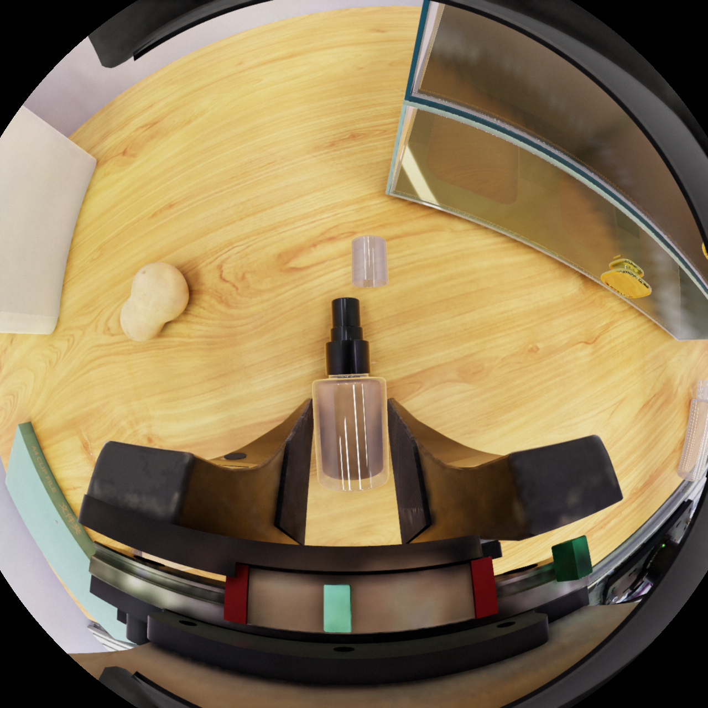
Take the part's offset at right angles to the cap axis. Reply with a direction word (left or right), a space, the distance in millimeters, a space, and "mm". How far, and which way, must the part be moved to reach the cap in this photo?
right 12.8 mm
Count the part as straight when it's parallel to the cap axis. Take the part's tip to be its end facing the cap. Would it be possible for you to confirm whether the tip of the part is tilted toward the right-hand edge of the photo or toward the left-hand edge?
It is tilted toward the left-hand edge.
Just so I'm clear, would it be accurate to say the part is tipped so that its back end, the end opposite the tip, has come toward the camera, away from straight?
Yes
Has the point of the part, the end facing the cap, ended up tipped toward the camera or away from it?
Away from it
